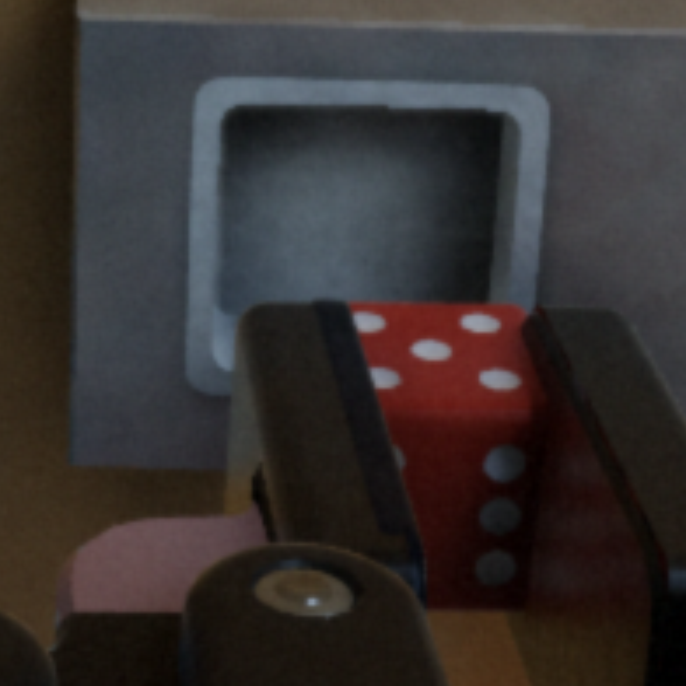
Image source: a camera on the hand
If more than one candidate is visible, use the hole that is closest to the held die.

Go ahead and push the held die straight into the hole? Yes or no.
No. Tilt the held die's rear end 3° left, pivoting on its leading end. Shift the held die 7.1 mm toward the camera. Then push it straight in.
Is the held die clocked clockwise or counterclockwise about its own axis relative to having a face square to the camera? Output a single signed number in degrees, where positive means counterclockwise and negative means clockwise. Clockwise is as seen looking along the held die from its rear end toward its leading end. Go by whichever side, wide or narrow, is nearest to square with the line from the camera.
-17
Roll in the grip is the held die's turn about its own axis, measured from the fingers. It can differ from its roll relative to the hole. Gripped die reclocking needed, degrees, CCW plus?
-2°
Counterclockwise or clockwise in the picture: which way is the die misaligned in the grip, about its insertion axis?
counterclockwise
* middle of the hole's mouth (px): (364, 243)
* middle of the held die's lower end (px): (408, 395)
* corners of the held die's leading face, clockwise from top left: (303, 294), (527, 297), (509, 493), (291, 491)
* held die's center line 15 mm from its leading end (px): (439, 512)
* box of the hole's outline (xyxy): [210, 101, 523, 380]
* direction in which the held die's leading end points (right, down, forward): [-0.03, -0.34, 0.94]
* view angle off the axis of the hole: 25°
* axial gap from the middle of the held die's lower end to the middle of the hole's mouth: 10.1 mm
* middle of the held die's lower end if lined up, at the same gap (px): (373, 306)
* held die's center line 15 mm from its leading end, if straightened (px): (427, 509)
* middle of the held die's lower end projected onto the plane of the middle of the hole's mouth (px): (396, 328)
